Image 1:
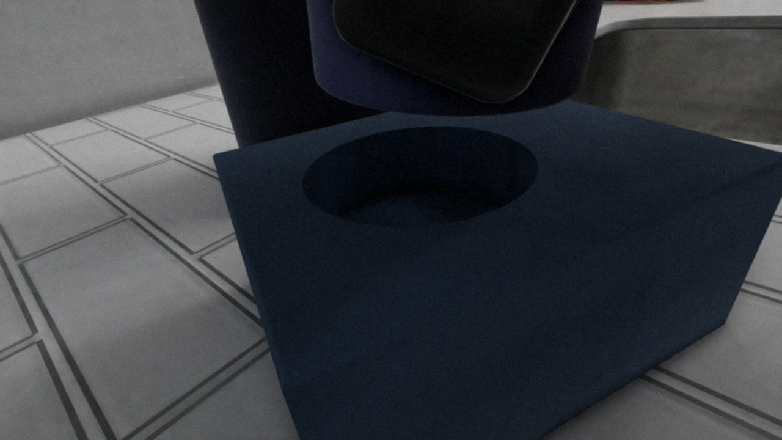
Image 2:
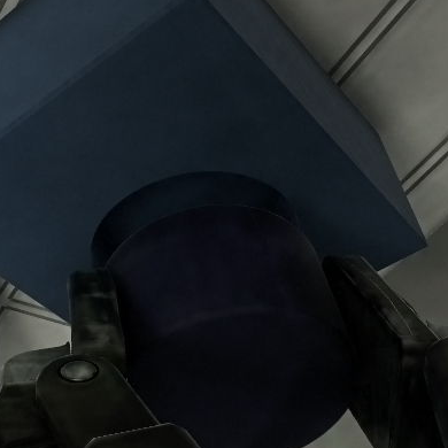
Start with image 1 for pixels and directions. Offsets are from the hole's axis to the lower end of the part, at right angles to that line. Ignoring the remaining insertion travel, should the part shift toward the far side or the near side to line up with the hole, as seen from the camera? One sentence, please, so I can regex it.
It should shift toward the far side.
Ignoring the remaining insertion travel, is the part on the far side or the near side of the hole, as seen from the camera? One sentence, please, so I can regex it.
It is on the near side.
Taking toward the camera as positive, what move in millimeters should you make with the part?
-0.6 mm
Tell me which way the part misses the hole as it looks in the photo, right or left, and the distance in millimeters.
Right, 5.6 millimeters
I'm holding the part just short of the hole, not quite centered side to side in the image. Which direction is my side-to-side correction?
Leftward.
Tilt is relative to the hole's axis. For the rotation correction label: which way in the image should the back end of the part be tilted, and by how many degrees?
Left, 5°
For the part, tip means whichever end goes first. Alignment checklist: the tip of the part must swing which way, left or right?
right
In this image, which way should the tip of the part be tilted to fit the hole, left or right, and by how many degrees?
Right, 5 degrees
